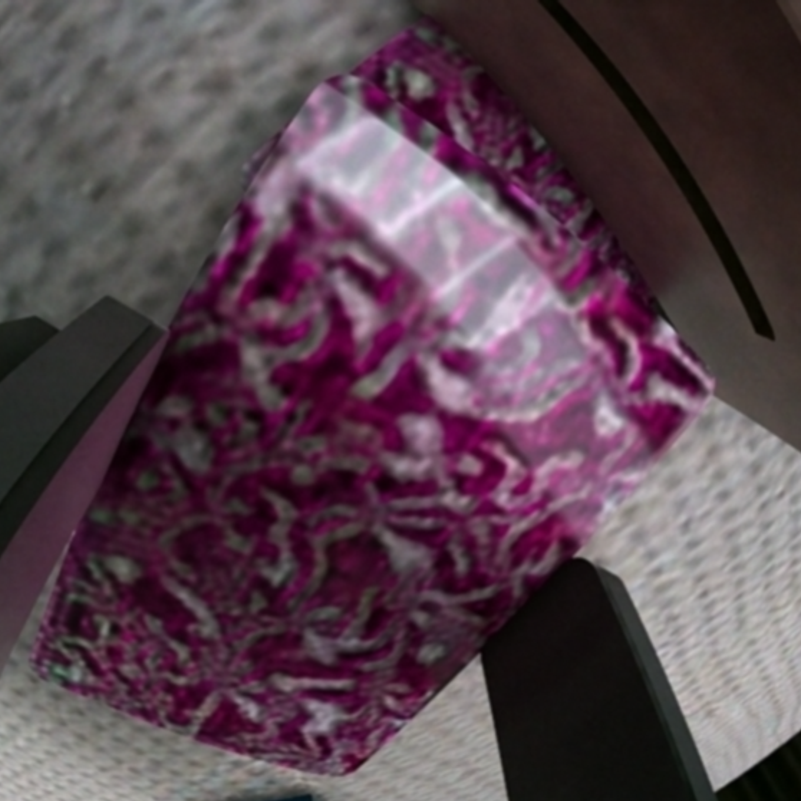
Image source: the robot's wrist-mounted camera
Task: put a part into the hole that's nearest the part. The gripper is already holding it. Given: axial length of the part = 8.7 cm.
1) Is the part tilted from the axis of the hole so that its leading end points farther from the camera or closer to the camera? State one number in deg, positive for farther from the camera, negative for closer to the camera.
-1.7
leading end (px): [573, 235]
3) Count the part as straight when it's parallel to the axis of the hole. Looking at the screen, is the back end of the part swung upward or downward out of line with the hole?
downward
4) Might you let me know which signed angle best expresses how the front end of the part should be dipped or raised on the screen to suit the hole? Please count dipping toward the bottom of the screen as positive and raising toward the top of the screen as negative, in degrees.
+11.9°
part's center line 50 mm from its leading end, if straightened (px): [239, 545]
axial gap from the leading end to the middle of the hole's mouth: 13.7 mm
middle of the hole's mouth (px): [652, 127]
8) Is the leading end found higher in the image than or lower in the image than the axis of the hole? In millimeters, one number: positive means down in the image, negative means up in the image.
+2.5
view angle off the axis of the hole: 59.1 degrees
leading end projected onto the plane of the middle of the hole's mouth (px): [657, 156]
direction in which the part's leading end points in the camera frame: [0.55, -0.80, -0.24]
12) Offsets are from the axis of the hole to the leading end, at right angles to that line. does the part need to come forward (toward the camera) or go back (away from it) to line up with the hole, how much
forward, 3.6 mm
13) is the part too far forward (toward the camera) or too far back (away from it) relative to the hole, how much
too far back, 3.6 mm
